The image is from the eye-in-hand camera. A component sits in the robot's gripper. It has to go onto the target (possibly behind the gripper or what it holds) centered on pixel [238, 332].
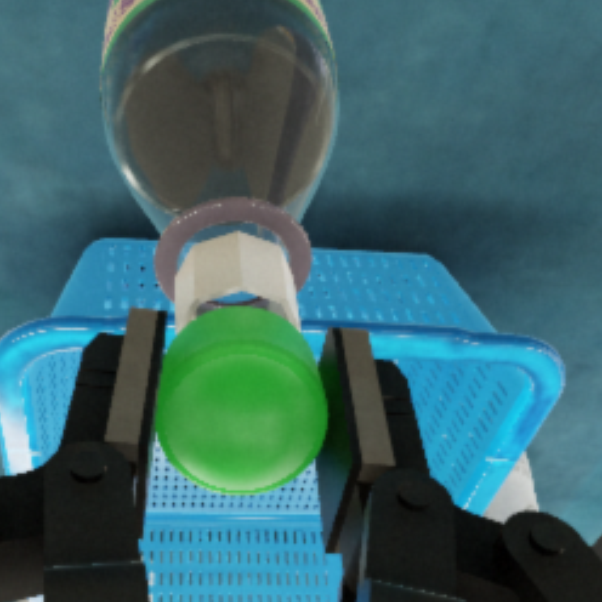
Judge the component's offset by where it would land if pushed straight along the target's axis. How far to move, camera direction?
1.7 mm toward the camera.

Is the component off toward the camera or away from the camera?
away from the camera

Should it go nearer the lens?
Yes

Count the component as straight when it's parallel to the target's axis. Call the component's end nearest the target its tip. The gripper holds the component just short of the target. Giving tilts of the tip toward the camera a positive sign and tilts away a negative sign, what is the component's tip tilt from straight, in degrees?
-26°

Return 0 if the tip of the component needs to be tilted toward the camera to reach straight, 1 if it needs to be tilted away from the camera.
0

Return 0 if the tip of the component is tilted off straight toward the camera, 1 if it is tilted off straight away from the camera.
1
